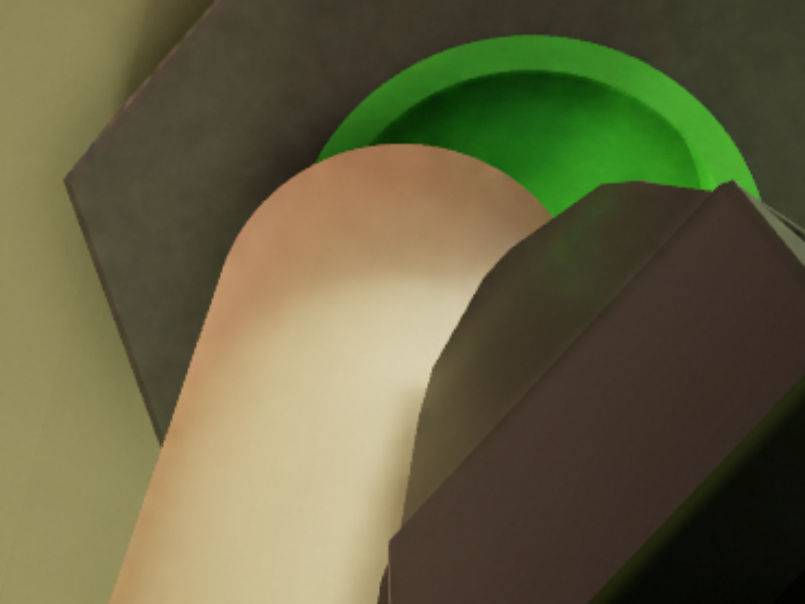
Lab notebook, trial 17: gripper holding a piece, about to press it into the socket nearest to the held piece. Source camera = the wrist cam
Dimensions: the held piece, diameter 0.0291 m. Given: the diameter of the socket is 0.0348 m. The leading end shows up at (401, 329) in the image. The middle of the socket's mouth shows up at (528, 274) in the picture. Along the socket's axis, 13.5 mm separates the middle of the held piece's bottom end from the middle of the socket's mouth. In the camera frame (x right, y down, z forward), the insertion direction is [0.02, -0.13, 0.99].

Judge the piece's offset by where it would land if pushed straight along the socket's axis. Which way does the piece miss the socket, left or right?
left

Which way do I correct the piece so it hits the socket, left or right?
right

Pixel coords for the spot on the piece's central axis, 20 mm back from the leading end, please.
(403, 415)

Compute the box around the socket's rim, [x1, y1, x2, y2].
[322, 70, 736, 473]

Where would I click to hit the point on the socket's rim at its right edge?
(735, 248)

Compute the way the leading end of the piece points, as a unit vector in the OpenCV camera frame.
[0.01, -0.13, 0.99]

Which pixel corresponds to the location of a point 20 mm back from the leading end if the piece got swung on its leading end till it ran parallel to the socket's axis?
(402, 416)

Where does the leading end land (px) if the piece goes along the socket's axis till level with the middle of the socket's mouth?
(401, 282)
